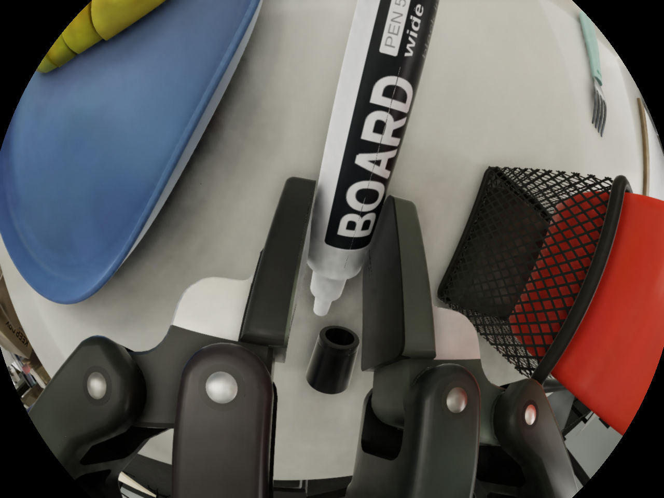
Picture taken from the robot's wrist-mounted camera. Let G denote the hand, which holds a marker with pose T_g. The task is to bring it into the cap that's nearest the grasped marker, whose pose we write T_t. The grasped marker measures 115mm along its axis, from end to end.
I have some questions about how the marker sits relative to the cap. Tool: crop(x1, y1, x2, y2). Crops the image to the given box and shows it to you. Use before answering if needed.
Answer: crop(240, 200, 400, 360)
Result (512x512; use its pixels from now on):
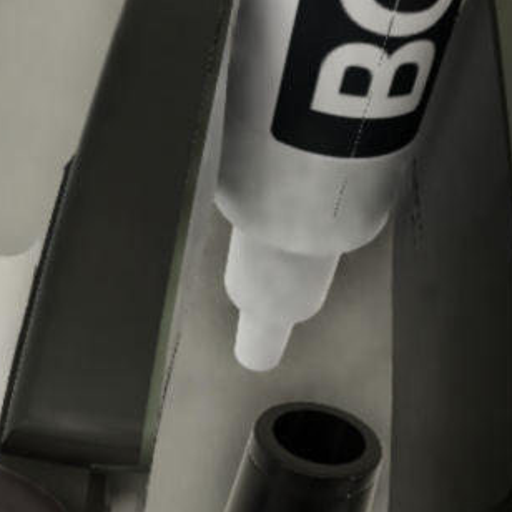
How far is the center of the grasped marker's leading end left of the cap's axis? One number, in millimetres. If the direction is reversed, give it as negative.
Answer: 9.1
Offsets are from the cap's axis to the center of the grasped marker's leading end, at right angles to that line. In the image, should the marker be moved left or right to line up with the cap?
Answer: Right
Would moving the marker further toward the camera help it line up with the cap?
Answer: Yes
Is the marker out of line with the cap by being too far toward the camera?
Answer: No
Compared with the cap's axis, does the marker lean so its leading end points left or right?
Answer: left
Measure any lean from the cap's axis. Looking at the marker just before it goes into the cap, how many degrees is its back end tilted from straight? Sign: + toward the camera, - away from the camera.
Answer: +22°
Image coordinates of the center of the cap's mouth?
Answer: [319, 436]
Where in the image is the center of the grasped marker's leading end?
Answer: [256, 357]
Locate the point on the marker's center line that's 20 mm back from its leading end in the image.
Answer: [290, 228]
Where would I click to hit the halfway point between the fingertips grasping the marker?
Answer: [334, 56]
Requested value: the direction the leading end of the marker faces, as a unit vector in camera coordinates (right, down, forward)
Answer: [-0.19, 0.79, 0.58]
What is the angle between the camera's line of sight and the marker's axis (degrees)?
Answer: 39
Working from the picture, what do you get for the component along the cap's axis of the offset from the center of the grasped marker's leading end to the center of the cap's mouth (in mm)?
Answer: 7.6
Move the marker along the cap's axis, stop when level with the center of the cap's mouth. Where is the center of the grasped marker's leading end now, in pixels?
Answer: [244, 412]
